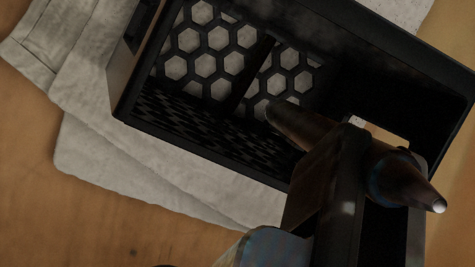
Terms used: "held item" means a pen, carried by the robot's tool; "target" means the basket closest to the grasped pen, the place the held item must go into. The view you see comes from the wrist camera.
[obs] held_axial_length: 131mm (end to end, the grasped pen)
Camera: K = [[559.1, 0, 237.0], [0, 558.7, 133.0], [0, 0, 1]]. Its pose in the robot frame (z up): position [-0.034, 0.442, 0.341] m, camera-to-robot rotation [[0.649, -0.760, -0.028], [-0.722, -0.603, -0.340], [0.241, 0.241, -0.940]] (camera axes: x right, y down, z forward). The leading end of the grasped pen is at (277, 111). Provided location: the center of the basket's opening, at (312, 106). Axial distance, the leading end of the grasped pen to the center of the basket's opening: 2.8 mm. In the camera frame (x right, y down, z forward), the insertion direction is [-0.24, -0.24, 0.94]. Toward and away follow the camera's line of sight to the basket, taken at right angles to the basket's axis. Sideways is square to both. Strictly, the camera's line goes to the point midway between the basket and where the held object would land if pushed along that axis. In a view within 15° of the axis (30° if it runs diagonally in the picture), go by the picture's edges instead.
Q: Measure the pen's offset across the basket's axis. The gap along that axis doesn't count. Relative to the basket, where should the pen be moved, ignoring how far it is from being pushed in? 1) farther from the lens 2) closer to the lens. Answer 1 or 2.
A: 1
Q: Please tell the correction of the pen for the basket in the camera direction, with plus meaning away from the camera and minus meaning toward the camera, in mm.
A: +12.6 mm
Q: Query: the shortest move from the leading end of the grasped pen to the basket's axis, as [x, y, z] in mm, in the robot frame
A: [10.6, -10.9, 0.0]
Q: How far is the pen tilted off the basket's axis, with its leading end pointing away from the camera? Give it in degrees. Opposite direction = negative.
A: 10
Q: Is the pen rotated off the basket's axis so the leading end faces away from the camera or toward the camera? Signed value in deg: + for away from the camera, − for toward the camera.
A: 10
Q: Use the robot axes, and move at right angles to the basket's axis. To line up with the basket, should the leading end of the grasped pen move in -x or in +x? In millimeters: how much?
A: 10.6 mm +x
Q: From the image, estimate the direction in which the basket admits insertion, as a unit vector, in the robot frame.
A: [0.00, 0.00, -1.00]
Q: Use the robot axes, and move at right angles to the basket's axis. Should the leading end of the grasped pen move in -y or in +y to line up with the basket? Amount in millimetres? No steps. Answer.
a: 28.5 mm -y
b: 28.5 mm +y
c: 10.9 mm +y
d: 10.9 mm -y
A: d
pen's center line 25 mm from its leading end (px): (291, 119)
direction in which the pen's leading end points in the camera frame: [-0.11, -0.14, 0.98]
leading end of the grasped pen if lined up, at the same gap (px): (315, 107)
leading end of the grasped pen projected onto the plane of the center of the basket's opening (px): (275, 110)
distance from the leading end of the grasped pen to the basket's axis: 15.2 mm
